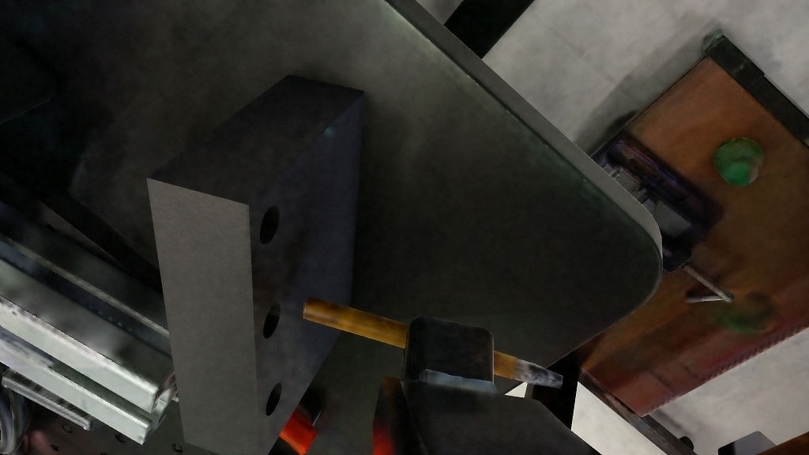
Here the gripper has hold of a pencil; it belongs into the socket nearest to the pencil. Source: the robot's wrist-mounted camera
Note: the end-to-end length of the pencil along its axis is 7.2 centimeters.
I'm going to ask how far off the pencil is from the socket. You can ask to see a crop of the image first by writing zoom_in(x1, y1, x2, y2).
zoom_in(210, 210, 410, 410)
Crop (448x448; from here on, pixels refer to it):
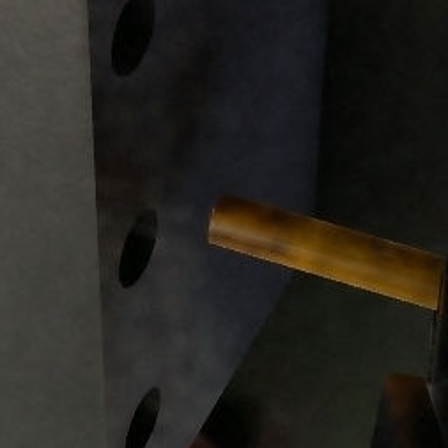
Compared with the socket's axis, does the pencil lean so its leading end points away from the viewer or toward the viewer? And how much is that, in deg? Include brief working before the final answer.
If it were straight, the pencil would be seen about 72° from end-on
It's seen about 79° from end-on
Its back end leans 79 - 72 = 7° away from the viewer, so its leading end points toward the viewer
Answer: 7° toward
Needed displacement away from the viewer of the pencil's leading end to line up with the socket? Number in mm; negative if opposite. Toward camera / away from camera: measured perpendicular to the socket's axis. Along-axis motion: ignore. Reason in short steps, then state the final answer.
Leading end at [209, 215], socket at [138, 248]
Gap along the axis ≈ 6.4 mm
Pushed straight in, it lands at [162, 201]
Its miss has a component of 8.2 px away from the viewer
Scale that way ≈ 2.84 px/mm
Offset = 8.2 / 2.84 = 2.9 mm
Answer: -2.9
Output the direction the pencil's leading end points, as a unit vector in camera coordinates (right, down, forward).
[-0.96, -0.27, 0.08]
